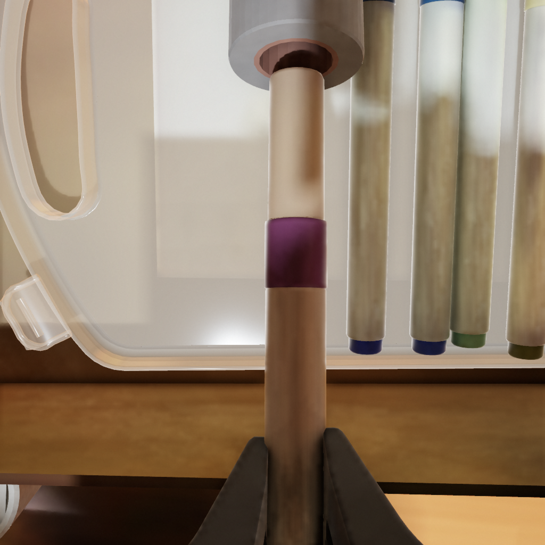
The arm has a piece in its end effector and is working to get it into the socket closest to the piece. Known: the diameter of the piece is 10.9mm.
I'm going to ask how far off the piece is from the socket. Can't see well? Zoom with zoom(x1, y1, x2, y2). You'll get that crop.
zoom(130, 0, 460, 330)
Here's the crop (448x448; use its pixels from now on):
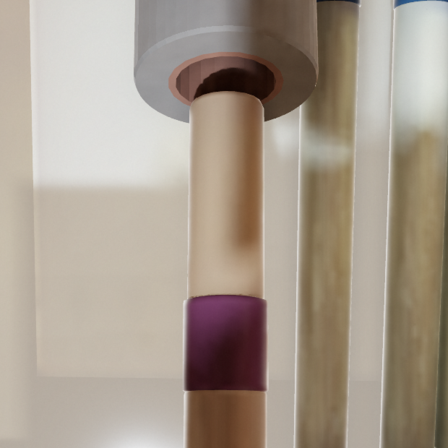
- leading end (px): (226, 102)
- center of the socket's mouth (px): (225, 84)
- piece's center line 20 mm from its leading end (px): (225, 253)
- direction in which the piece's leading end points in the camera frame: [0.01, -1.00, 0.08]
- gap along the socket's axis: 3.1 mm
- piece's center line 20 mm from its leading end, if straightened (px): (227, 247)
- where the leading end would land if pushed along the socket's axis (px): (226, 81)
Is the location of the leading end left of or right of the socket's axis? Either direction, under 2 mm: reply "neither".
neither
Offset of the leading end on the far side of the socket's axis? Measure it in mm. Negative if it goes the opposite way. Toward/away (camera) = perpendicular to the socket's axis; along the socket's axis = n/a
-0.7
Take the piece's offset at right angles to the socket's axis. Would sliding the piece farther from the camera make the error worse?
No
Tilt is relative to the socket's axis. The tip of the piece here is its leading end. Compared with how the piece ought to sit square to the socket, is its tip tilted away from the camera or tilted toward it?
Toward it
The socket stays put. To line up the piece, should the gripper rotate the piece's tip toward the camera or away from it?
Rotate the tip 7° away from the camera.
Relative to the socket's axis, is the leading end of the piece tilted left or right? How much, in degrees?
0 degrees
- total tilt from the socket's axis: 7 degrees
